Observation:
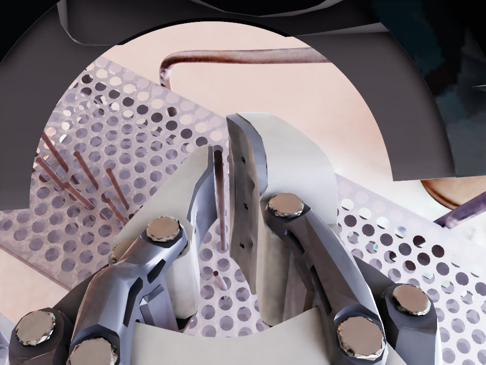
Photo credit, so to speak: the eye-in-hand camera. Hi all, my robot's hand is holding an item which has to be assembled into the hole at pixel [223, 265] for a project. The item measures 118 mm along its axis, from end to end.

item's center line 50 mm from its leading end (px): [222, 221]
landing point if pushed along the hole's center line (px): [223, 249]
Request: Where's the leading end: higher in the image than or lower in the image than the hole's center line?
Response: higher
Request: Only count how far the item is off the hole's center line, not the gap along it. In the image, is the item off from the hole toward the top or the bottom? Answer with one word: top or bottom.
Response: top
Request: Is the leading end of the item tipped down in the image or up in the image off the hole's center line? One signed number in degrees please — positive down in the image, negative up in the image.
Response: 0.4
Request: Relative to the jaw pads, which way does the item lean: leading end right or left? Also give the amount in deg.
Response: left, 0.4°
